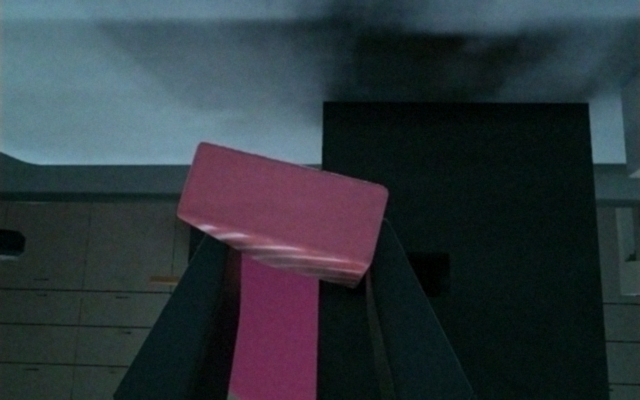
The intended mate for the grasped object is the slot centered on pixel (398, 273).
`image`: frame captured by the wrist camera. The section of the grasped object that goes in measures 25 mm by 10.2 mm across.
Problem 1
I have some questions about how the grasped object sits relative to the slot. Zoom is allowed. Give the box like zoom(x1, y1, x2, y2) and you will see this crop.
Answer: zoom(140, 20, 520, 400)
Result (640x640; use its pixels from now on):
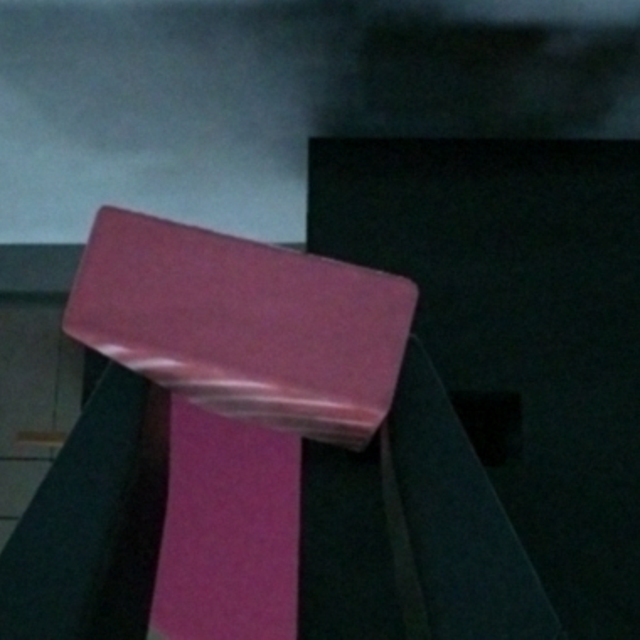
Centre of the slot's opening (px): (434, 427)
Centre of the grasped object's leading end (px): (292, 399)
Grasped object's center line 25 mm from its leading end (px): (281, 380)
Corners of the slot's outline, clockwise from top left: (348, 388), (521, 391), (523, 467), (347, 463)
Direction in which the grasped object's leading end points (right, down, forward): [0.04, 0.19, 0.98]
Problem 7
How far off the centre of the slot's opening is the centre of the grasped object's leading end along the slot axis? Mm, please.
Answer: Unclear from nearly end-on: about 0 to 9 mm. A look from the side would help.
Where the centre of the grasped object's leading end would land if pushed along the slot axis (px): (292, 400)
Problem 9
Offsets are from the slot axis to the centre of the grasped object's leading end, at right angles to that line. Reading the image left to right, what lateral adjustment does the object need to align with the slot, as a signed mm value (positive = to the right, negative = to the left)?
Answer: +21.6 mm
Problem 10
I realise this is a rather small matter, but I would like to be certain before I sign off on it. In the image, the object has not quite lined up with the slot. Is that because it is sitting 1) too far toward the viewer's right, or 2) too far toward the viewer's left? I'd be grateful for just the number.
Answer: 2
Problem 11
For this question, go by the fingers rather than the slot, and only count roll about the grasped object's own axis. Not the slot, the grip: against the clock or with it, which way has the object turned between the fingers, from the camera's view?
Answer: with
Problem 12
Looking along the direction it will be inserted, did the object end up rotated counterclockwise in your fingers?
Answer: No
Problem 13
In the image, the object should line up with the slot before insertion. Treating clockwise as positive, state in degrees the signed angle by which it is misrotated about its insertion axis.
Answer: +13°
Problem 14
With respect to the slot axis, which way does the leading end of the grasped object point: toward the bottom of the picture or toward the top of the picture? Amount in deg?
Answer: 0°
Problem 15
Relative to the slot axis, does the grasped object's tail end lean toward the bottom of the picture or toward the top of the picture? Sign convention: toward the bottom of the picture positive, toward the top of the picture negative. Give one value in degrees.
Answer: 0
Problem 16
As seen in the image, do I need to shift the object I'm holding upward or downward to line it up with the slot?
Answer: downward
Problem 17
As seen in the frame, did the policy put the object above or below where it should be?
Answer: Above
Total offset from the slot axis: 22.0 mm
